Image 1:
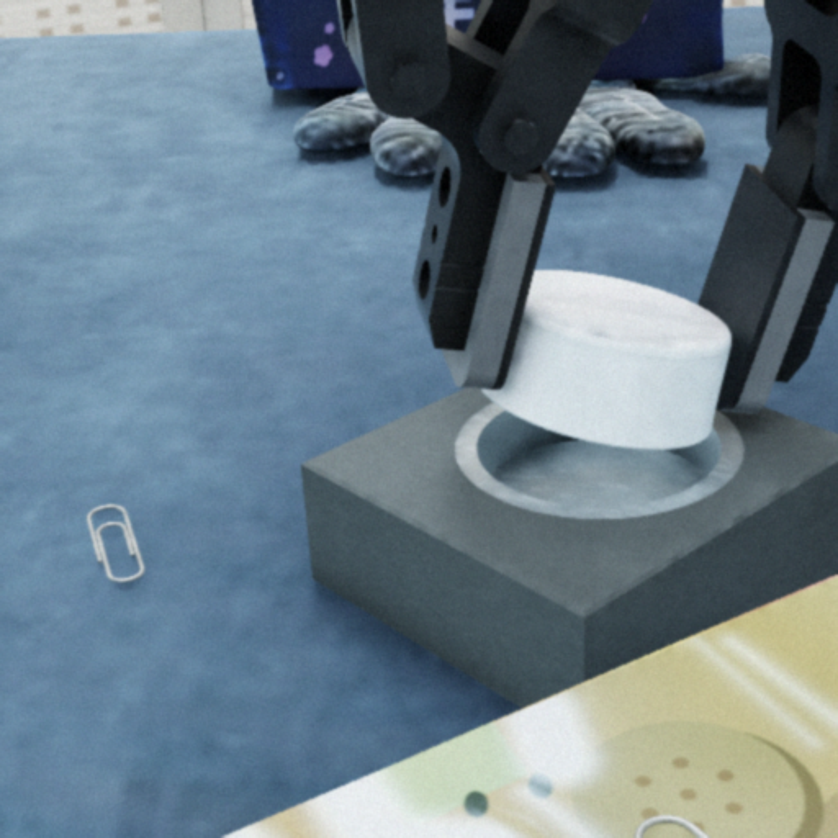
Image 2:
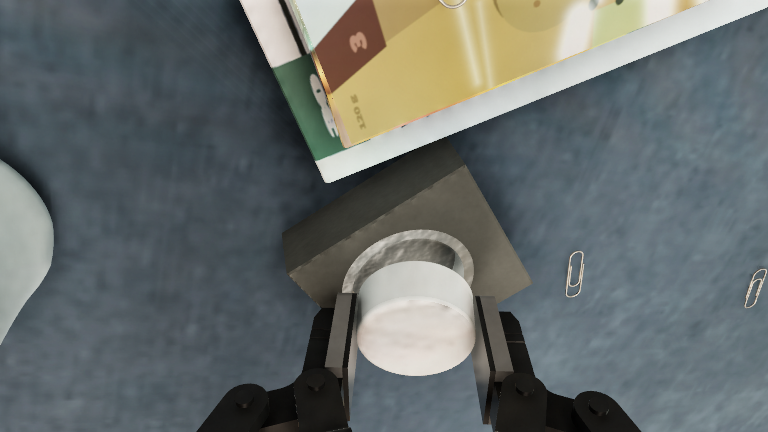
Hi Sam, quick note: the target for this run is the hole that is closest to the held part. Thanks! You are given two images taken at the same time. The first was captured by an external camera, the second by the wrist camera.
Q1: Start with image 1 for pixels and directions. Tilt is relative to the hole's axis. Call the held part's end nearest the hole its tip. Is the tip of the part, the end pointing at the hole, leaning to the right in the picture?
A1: No
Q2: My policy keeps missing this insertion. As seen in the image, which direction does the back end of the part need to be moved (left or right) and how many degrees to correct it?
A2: Left, 13 degrees
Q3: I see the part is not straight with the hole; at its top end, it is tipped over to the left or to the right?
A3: It is tipped to the right.
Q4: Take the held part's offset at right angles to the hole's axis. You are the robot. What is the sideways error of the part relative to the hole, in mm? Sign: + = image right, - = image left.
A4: -1 mm
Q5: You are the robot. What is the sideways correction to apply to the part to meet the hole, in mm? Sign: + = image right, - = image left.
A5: +1 mm
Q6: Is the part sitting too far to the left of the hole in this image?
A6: Yes
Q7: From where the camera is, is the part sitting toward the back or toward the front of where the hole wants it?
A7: back
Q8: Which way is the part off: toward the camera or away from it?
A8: Away from the camera, 2 mm.
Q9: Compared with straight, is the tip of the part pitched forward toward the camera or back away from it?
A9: The tip is pitched forward toward the camera.
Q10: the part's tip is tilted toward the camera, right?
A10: yes
